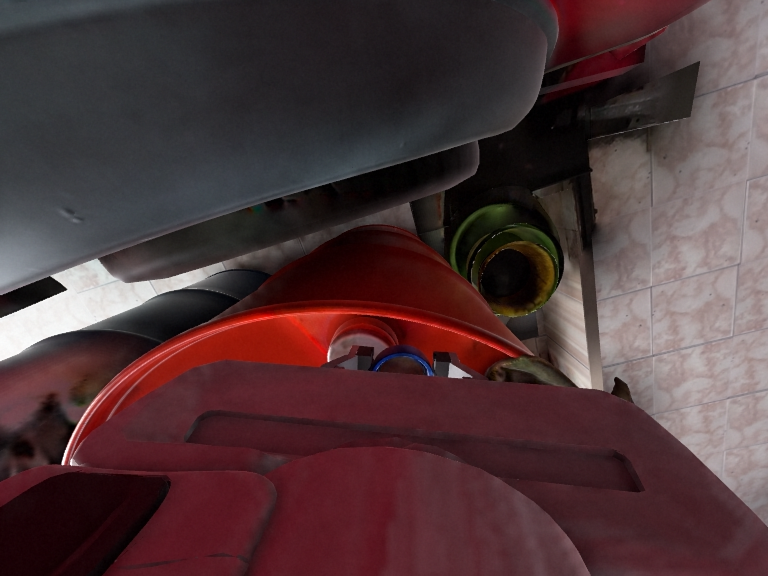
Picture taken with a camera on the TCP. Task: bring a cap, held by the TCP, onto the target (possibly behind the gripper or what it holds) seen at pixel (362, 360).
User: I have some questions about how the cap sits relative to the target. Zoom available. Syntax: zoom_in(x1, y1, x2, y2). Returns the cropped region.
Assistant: zoom_in(250, 270, 500, 520)
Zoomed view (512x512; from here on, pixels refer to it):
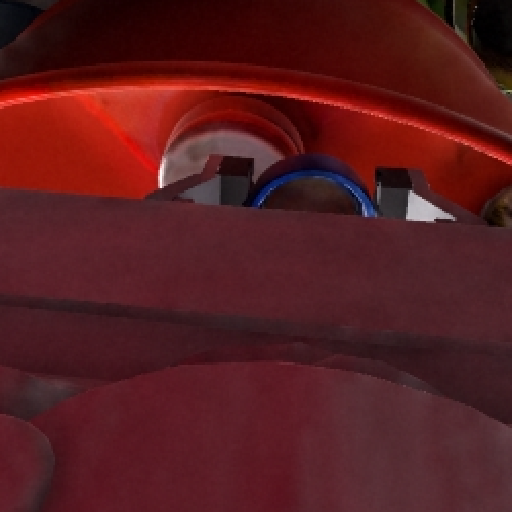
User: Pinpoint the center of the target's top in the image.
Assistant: (230, 185)
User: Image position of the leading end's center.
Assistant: (309, 204)
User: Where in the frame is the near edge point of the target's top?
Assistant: (231, 119)
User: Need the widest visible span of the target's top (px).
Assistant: 144 px
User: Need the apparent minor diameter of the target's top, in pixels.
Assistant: 126 px
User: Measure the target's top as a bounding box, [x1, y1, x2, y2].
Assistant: [158, 120, 301, 246]
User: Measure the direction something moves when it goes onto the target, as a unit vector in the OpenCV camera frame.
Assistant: [0.01, -0.29, 0.96]
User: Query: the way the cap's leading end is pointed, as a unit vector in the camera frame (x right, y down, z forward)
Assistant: [0.01, -0.30, 0.96]
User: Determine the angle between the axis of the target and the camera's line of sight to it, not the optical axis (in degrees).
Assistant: 33°
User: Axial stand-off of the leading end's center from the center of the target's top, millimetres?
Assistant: 20.1 mm
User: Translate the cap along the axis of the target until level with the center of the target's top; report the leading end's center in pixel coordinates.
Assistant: (306, 172)
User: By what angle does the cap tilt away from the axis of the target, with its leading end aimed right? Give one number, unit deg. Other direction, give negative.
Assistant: 0
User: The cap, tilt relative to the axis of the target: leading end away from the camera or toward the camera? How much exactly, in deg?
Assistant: 0°
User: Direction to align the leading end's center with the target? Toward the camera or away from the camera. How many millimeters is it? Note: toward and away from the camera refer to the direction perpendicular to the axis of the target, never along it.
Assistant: away, 6.6 mm
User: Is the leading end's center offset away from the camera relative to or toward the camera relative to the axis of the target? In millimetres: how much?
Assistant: toward, 6.6 mm
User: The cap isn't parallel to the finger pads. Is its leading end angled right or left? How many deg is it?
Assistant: Can't tell exactly from this view: probably between 32° left and 8° right. I'd look again from closer, or from another side.
